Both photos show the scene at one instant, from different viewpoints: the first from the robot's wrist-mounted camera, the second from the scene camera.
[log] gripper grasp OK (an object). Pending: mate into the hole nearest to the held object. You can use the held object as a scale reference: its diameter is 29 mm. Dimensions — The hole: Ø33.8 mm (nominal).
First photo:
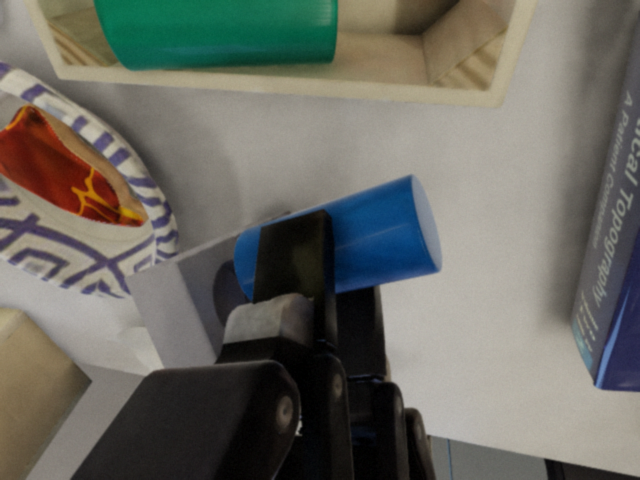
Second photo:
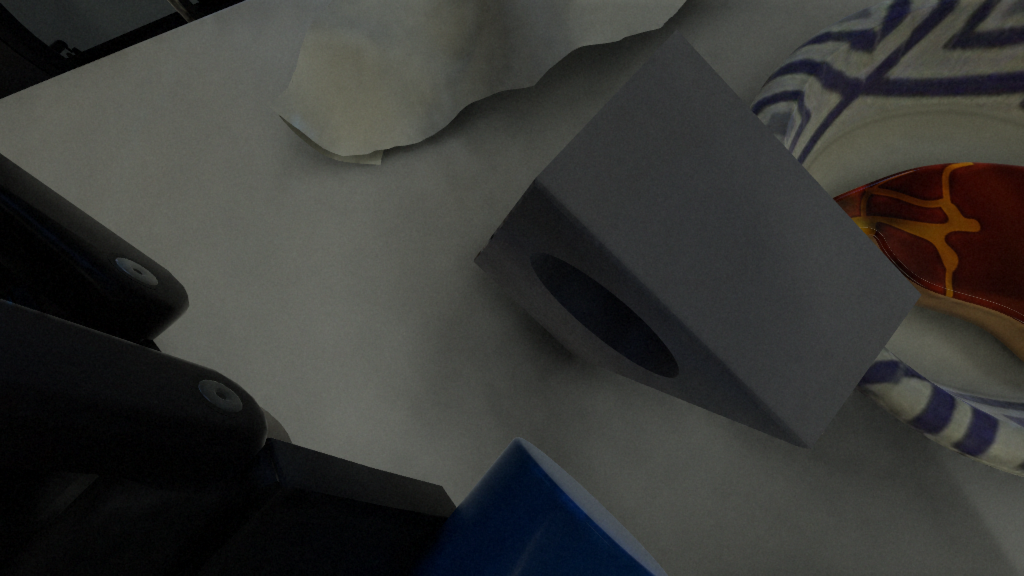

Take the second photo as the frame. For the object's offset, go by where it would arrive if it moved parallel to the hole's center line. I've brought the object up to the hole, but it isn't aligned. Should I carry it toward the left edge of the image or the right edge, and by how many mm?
The left edge, 17.9 mm
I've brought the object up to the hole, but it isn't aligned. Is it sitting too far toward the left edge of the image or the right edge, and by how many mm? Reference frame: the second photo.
The right edge, 17.9 mm
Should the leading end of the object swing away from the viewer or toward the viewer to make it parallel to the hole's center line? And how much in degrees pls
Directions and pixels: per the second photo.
toward, 1°
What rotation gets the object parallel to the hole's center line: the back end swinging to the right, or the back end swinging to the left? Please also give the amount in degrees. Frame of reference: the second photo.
left, 1°
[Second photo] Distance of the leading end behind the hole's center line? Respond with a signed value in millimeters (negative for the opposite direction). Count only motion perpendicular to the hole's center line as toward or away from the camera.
-7.0
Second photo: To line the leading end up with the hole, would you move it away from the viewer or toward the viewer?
away
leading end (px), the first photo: x=260, y=267
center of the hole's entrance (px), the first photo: x=241, y=297
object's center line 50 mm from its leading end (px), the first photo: x=394, y=231
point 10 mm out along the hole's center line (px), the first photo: x=260, y=293
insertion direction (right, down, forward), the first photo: [-0.88, 0.24, 0.42]
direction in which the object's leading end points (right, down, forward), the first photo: [-0.86, 0.25, 0.44]
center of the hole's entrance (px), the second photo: x=598, y=315
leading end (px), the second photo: x=590, y=503
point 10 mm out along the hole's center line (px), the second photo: x=563, y=356
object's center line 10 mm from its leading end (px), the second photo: x=547, y=560
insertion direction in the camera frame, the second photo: [0.67, -0.73, 0.14]
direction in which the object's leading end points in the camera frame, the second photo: [0.66, -0.74, 0.16]
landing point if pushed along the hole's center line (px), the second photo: x=691, y=376
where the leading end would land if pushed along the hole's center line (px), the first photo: x=209, y=280
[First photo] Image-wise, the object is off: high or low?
High
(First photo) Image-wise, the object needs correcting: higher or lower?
Lower
